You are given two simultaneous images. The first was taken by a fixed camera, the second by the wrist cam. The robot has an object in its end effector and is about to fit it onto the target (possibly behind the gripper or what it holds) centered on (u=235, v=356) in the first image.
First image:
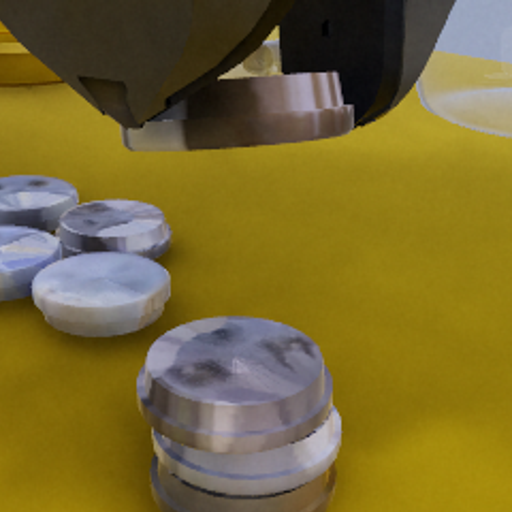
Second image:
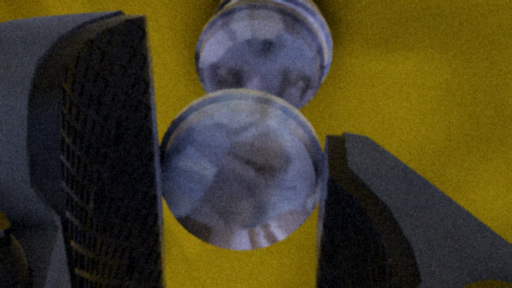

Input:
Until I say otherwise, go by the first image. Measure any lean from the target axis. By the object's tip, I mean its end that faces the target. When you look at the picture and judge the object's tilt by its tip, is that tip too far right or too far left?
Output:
The tip is too far right.

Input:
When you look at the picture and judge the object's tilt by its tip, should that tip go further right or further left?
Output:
The tip should go further left.

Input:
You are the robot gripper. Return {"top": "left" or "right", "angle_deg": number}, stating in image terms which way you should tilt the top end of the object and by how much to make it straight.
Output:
{"top": "right", "angle_deg": 5}

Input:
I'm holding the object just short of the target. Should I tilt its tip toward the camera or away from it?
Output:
Away from the camera.

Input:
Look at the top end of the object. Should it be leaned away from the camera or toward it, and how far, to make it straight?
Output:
Toward the camera, 13 degrees
